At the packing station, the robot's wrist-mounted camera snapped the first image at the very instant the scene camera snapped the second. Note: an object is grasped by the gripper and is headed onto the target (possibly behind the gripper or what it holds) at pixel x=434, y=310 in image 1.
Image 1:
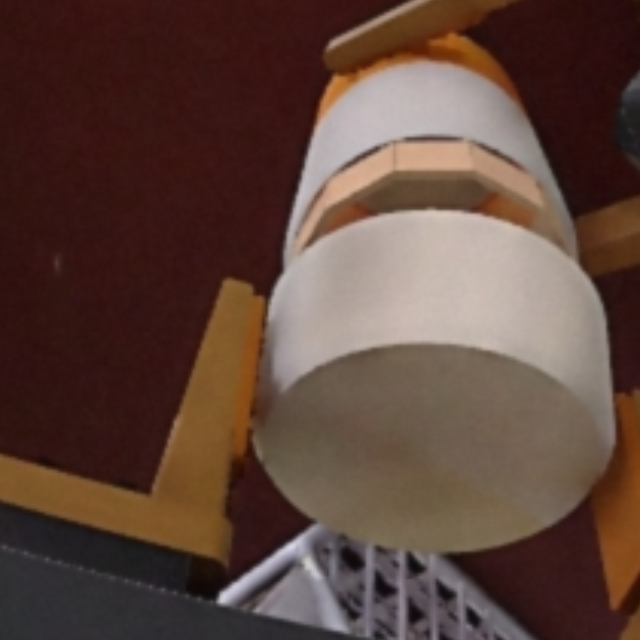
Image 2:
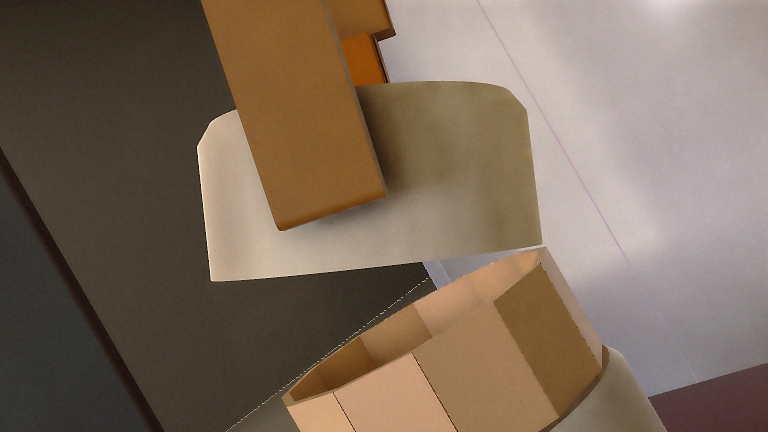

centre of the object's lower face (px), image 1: (436, 337)
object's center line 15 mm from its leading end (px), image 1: (433, 413)
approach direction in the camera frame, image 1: [-0.05, -0.29, 0.96]
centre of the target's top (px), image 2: (412, 322)
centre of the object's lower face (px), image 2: (377, 261)
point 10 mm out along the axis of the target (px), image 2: (380, 267)
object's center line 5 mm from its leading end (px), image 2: (373, 230)
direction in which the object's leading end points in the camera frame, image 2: [0.11, 0.99, -0.03]
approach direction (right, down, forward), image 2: [0.50, 0.87, 0.00]
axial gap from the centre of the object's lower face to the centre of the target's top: 1.10 cm
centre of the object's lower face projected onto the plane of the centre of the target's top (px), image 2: (412, 322)
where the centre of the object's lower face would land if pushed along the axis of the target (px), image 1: (434, 310)

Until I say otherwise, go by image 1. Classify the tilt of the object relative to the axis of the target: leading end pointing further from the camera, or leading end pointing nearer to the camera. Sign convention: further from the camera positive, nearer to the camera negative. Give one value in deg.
-23.4

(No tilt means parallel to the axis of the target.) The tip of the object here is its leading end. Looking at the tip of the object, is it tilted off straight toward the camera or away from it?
Toward

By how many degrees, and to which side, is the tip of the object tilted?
4.9° to the right
